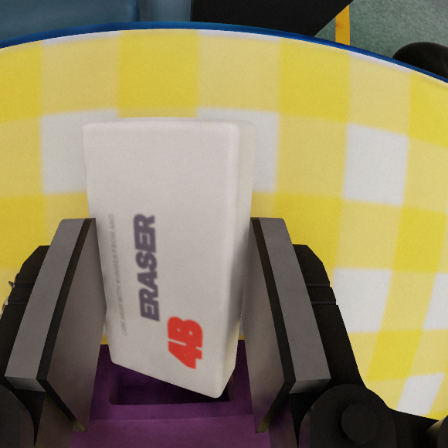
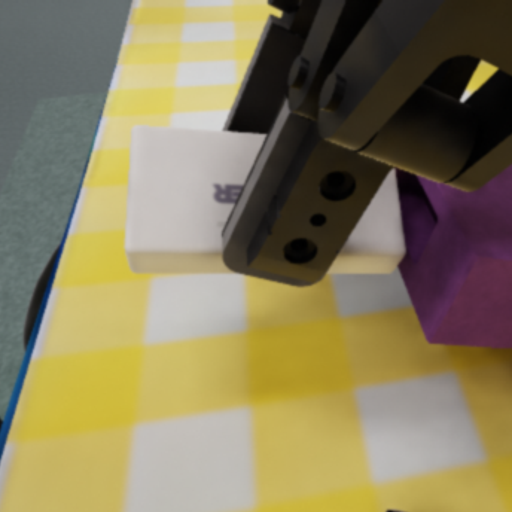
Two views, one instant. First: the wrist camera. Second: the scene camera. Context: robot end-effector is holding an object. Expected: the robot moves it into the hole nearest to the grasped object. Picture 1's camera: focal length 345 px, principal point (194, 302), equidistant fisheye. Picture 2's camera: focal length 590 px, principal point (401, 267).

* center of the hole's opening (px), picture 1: (171, 380)
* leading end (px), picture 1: (171, 366)
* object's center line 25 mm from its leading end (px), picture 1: (168, 282)
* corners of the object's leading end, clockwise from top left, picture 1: (134, 337), (235, 368), (218, 402), (109, 364)
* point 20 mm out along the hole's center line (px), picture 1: (166, 328)
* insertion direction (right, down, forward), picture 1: [0.00, 0.74, 0.68]
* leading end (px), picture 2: (393, 208)
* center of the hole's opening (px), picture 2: (407, 203)
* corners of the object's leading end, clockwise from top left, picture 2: (393, 141), (408, 254), (393, 275), (379, 168)
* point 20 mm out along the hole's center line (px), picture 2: (330, 189)
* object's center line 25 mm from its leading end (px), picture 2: (291, 204)
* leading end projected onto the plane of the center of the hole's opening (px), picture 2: (404, 210)
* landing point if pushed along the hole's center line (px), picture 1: (172, 373)

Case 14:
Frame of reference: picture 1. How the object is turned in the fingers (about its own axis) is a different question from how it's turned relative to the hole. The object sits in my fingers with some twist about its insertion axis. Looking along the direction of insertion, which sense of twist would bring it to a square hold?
Counterclockwise

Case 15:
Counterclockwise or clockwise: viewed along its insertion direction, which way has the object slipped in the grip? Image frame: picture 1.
It has slipped clockwise in the grip.

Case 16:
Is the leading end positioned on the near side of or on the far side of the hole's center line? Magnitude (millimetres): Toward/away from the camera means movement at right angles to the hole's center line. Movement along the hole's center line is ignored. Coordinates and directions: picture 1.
2.3 mm to the far side

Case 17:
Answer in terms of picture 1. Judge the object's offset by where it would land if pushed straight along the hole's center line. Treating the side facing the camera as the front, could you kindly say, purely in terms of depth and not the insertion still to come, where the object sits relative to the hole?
Behind it

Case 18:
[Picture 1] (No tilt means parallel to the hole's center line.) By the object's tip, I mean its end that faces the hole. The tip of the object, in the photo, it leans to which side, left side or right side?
left

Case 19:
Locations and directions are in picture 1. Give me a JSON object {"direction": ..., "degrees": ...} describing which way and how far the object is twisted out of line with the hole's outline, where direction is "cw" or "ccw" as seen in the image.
{"direction": "cw", "degrees": 27}

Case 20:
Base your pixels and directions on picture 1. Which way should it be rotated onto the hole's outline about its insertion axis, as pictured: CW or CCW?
CCW

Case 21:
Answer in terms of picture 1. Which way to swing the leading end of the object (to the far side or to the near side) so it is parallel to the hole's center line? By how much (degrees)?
9° to the far side

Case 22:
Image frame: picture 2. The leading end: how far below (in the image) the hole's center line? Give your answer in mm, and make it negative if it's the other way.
1.8

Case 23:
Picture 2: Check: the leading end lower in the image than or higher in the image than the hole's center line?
lower

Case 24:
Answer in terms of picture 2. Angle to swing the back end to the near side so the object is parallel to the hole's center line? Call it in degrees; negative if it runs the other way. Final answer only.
6

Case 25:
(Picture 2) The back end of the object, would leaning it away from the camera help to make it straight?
No
